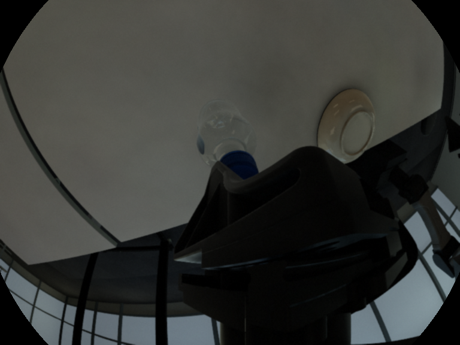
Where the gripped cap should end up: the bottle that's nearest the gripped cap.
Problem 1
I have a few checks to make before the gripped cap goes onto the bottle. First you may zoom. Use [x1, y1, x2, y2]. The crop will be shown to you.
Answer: [180, 120, 280, 220]
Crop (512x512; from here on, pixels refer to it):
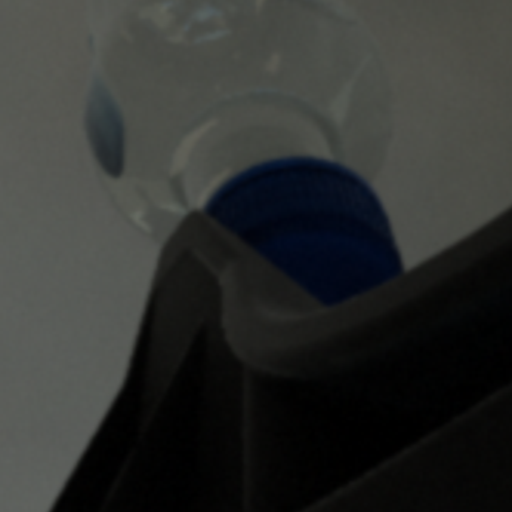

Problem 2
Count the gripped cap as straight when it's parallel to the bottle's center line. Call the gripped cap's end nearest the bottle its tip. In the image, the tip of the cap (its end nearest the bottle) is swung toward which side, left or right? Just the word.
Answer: right

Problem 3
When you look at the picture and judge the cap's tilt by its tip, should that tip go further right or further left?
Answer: The tip should go further left.

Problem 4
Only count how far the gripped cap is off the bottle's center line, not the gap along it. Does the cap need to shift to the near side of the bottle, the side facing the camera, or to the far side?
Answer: near

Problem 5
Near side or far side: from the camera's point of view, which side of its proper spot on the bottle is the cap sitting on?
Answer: Far side

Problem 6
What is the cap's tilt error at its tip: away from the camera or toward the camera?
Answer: The tip is off by 4° toward the camera.

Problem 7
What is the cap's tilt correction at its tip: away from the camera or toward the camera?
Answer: The tip needs 4° away from the camera.
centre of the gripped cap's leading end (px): (291, 237)
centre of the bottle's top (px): (274, 221)
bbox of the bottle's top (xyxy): [194, 149, 351, 287]
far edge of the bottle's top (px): (295, 282)
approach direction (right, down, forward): [-0.15, -0.56, 0.82]
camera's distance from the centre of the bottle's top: 14.6 cm
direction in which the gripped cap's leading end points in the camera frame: [-0.11, -0.64, 0.76]
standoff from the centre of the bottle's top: 1.7 mm
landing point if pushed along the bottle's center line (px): (289, 232)
